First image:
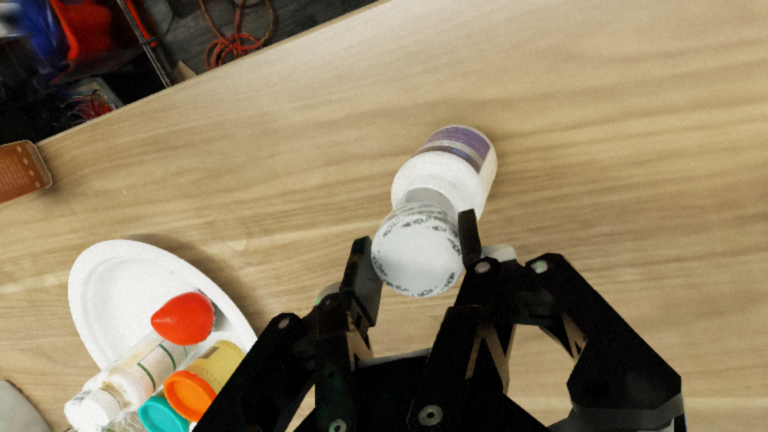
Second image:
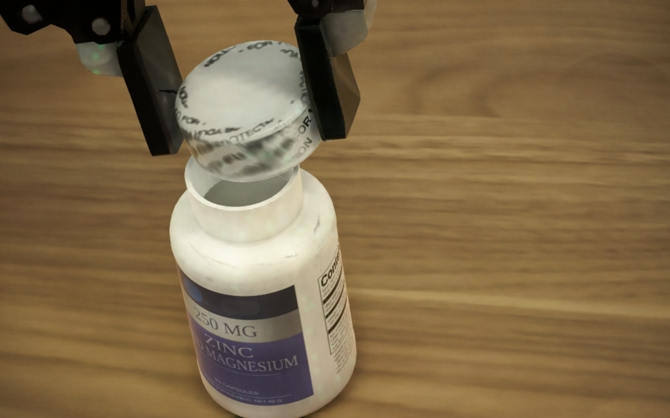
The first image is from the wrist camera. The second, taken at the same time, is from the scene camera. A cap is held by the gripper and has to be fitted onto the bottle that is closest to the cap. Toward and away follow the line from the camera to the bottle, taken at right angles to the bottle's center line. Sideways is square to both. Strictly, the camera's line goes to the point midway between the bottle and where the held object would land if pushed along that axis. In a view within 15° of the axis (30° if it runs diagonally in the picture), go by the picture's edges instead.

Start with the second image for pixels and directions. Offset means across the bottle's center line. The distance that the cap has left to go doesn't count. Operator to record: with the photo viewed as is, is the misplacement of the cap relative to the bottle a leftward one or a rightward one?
Rightward

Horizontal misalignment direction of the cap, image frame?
right

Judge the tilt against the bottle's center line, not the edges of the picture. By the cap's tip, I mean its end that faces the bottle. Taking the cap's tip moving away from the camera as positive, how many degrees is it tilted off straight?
-2.6°

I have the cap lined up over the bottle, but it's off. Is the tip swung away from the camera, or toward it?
Toward the camera.

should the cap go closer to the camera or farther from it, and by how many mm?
closer to the camera, 8.1 mm

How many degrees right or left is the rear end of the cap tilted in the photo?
8.5° left.

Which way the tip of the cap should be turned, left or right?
It should be turned to the left.

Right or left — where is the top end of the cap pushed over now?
It is pushed over to the left.
